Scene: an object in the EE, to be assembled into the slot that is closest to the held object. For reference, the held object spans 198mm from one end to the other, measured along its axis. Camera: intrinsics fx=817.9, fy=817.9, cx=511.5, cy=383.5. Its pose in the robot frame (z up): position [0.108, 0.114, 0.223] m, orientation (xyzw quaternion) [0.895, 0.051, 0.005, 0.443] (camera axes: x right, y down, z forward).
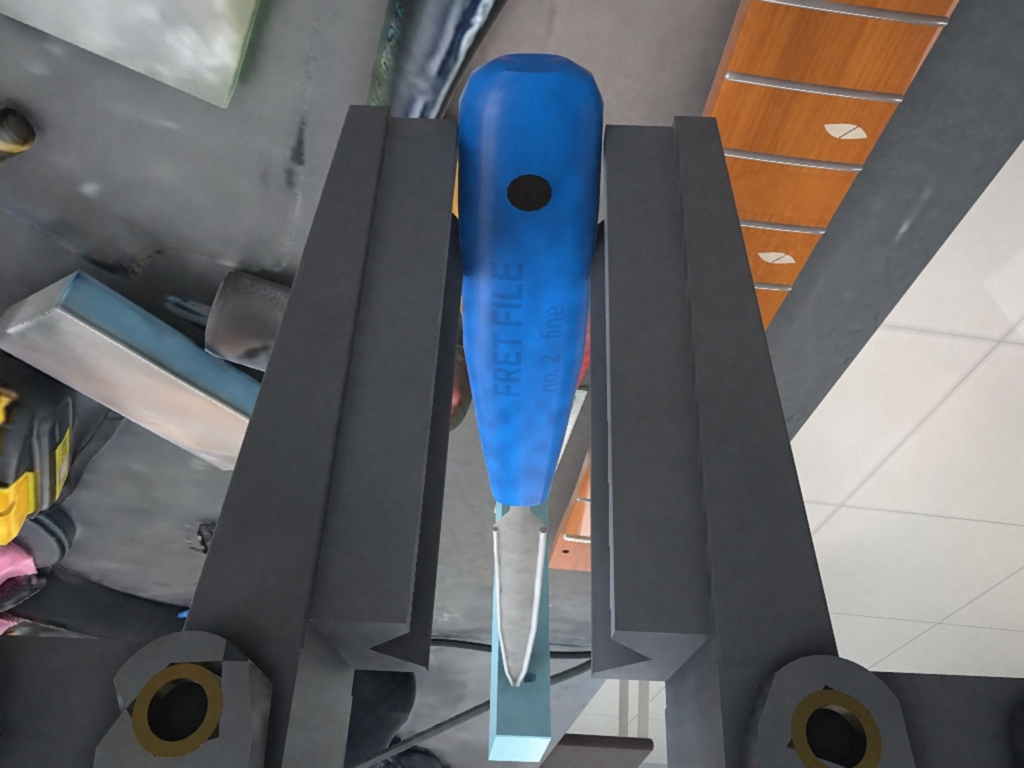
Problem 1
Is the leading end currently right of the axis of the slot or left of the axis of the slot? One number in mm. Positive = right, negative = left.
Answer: -1.3
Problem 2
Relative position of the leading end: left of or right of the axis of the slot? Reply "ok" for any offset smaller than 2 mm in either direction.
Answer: ok
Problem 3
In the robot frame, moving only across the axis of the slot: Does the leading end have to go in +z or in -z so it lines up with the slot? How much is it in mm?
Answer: -z, 2.4 mm
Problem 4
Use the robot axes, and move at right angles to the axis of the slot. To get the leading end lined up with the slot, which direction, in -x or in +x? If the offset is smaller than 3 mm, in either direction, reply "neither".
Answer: neither
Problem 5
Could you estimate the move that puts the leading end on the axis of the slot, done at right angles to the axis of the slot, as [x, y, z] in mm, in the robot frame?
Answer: [2.1, 0.0, -2.4]
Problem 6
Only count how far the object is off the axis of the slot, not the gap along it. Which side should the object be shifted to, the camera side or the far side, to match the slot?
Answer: The far side, 2.9 mm.
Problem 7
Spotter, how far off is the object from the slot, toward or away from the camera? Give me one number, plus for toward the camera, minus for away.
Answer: +2.9 mm
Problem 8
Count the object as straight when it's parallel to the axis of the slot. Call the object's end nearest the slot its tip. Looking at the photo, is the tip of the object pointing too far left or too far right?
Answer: It's pointing too far right.
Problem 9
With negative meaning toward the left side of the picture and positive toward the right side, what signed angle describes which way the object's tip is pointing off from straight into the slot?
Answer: +5°
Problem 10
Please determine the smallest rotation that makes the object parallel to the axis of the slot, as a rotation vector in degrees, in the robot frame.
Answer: [0, 0, -5]
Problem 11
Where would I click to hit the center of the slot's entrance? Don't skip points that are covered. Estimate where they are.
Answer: x=522, y=677
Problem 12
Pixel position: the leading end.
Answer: x=515, y=684
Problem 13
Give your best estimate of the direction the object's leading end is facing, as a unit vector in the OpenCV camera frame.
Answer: [0.00, 0.61, 0.79]
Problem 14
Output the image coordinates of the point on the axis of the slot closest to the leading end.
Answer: x=522, y=676
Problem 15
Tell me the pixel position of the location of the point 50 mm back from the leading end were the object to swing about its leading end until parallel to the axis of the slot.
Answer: x=535, y=621
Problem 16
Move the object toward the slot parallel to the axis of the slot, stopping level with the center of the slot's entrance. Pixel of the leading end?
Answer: x=515, y=685
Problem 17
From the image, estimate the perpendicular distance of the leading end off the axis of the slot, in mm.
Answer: 3.2 mm
